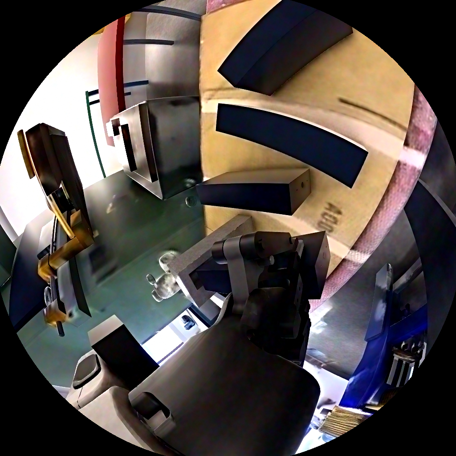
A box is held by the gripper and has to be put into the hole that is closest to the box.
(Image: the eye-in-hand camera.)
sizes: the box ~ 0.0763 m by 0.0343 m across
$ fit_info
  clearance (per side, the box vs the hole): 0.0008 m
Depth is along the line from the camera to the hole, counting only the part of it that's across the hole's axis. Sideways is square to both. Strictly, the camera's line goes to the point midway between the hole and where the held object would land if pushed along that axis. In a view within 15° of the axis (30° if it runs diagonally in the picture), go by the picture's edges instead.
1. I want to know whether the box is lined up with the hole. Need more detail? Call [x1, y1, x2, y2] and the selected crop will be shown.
[120, 170, 350, 400]
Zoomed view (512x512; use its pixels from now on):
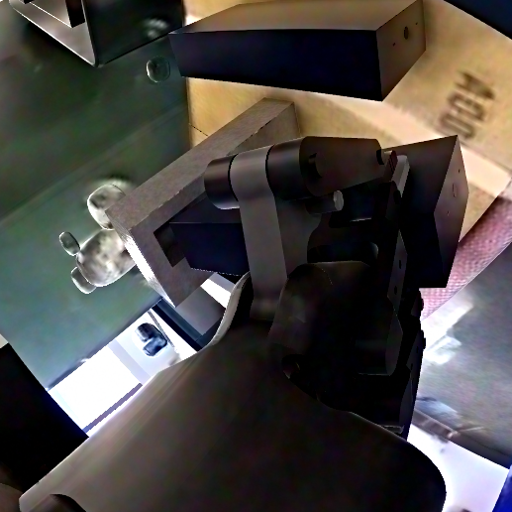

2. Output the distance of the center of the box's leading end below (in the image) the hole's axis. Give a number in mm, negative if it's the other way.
-5

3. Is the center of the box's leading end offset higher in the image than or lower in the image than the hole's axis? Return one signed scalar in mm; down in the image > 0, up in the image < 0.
-5

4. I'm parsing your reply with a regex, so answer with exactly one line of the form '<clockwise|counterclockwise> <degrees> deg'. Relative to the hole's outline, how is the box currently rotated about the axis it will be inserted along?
clockwise 10 deg

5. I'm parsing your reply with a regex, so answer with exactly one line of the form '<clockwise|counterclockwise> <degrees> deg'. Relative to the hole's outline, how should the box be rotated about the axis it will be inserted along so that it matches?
counterclockwise 10 deg

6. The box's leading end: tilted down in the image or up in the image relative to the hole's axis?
Down

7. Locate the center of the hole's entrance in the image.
(203,217)

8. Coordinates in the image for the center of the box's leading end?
(219,216)

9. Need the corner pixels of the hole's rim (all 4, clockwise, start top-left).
(152,232), (233,167), (245,203), (172,267)

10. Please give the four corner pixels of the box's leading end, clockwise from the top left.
(168,222), (243,171), (259,211), (190,268)

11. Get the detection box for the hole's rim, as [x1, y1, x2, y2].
[152, 167, 245, 267]

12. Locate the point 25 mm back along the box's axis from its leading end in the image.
(245,216)

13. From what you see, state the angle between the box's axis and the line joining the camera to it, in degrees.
42

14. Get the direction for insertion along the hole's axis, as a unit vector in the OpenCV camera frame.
[-0.71, -0.16, 0.69]

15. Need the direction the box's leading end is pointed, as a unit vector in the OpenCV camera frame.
[-0.71, 0.19, 0.68]

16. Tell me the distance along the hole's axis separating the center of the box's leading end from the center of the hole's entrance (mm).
15

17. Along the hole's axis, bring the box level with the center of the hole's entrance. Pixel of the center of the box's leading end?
(205,209)
